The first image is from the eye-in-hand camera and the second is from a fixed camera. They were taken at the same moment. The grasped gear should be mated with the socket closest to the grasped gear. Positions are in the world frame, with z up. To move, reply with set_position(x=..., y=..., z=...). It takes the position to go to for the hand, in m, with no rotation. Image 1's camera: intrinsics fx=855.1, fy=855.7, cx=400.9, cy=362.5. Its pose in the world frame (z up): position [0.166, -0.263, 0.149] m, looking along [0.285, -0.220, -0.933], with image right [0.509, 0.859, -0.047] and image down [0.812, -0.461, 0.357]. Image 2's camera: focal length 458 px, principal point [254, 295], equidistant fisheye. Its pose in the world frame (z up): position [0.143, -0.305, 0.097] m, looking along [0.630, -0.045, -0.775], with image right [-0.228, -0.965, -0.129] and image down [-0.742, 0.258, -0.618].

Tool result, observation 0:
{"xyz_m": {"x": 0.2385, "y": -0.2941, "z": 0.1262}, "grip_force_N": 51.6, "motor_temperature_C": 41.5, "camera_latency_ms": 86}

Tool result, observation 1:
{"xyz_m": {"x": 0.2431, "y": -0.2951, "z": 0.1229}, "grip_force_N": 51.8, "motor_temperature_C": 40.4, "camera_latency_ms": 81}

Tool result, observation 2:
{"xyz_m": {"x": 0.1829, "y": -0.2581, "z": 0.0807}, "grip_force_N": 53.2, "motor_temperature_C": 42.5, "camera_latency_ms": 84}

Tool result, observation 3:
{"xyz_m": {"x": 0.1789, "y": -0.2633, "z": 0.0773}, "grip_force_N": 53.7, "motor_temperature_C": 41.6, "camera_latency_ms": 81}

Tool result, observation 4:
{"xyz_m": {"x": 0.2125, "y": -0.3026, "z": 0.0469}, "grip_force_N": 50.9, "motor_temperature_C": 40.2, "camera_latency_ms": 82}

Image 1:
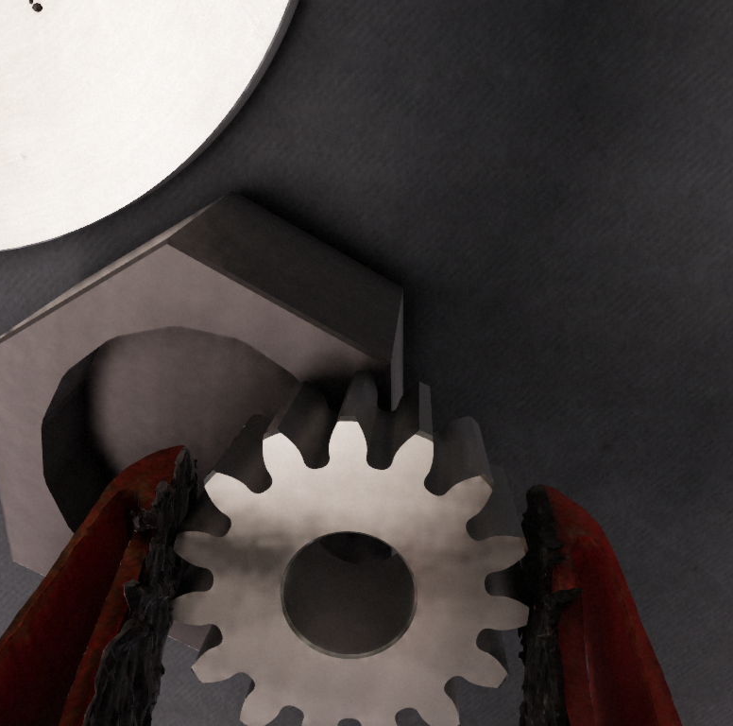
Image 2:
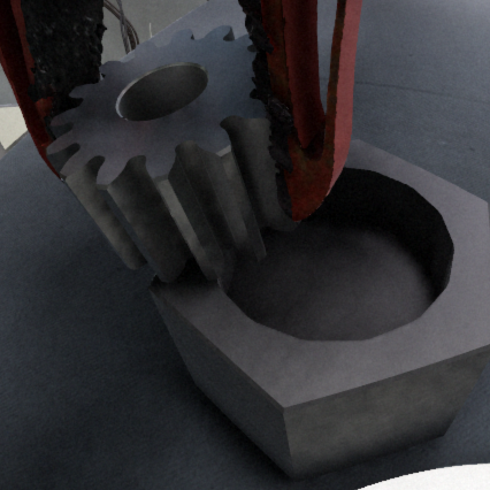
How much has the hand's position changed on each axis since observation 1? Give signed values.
{"x": -0.0306, "y": -0.0075, "z": -0.0760}
